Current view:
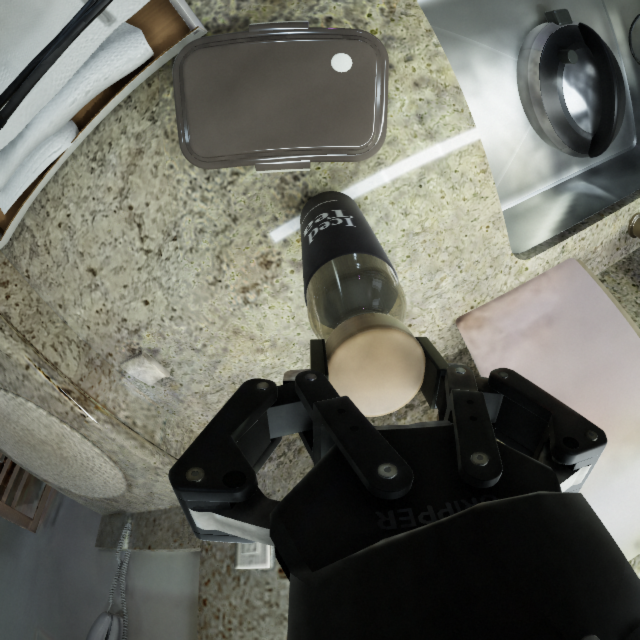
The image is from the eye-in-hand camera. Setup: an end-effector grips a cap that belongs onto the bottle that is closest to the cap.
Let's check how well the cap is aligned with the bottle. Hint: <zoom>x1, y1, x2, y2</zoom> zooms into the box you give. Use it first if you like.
<zoom>270, 250, 480, 460</zoom>
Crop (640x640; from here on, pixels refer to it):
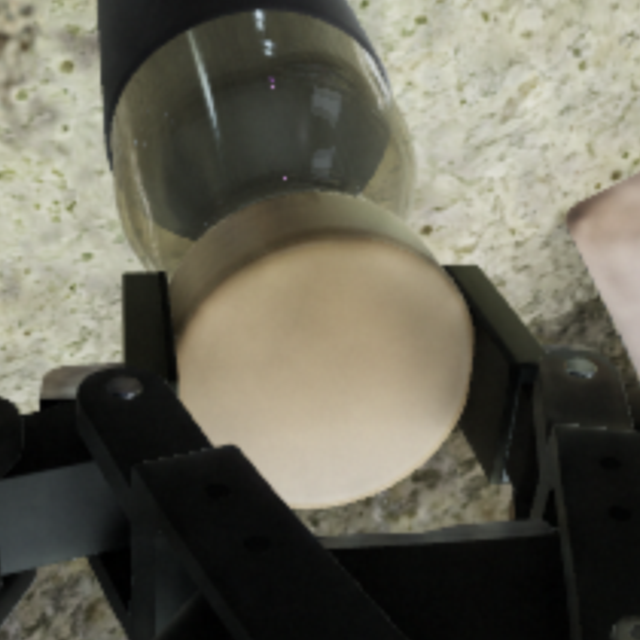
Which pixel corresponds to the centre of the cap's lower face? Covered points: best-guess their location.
x=302, y=324
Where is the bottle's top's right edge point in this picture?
x=392, y=245
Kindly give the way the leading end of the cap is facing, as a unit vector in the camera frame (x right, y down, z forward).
[-0.04, -0.34, 0.94]
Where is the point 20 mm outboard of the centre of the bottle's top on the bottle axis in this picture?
x=311, y=344
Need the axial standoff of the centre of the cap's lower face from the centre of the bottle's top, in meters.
0.024 m
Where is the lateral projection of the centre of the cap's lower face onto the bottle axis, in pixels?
x=315, y=359
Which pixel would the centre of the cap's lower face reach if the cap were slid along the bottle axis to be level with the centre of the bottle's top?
x=279, y=239
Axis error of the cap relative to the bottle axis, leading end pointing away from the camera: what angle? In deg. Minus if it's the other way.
17
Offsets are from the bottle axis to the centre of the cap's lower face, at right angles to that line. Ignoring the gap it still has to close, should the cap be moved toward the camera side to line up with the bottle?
No
